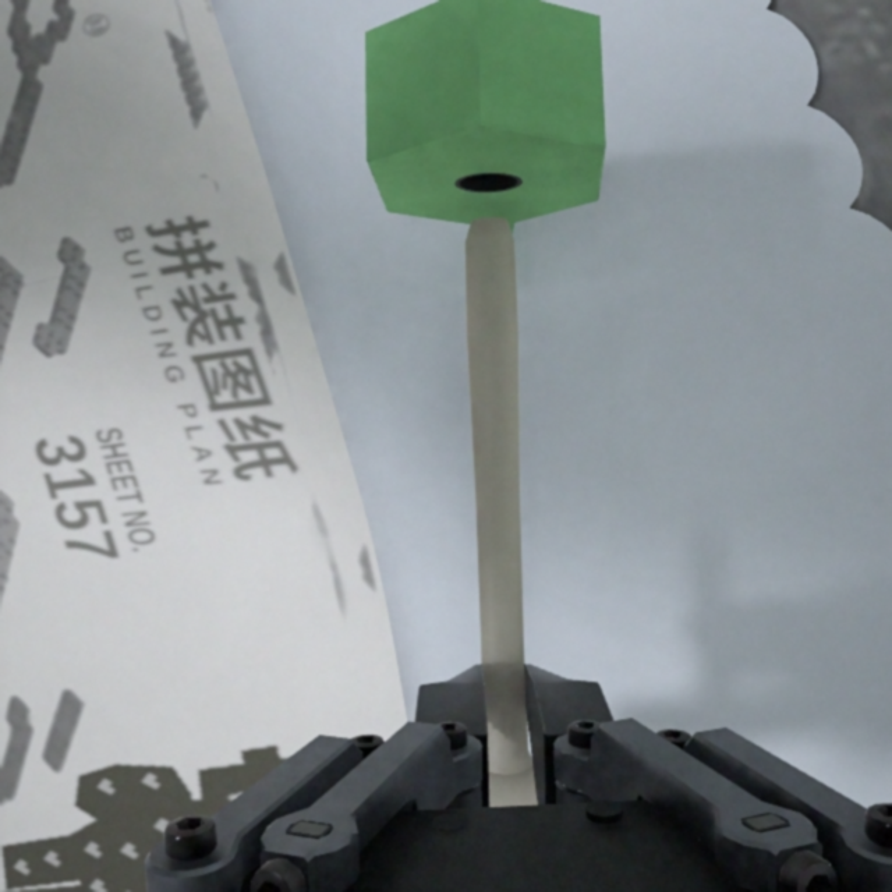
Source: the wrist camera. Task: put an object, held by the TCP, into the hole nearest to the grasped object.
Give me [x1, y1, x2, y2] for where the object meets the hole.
[330, 120, 620, 410]
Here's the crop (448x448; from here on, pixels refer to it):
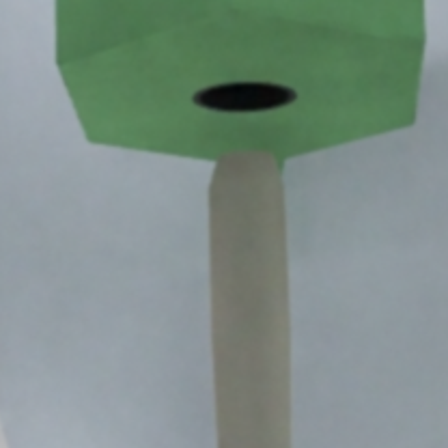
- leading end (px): [245, 151]
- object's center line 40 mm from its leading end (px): [253, 409]
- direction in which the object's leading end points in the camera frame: [-0.02, -0.99, 0.16]
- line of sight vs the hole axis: 67°
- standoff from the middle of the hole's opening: 6.1 mm
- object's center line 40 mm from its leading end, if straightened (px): [252, 410]
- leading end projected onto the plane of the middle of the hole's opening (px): [244, 112]
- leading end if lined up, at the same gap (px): [245, 136]
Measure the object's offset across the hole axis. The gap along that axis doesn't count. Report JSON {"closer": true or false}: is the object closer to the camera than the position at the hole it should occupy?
{"closer": false}
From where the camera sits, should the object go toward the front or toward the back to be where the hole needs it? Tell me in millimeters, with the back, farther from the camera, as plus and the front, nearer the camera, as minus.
-5.7 mm
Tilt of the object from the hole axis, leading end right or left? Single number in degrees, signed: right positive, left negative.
0
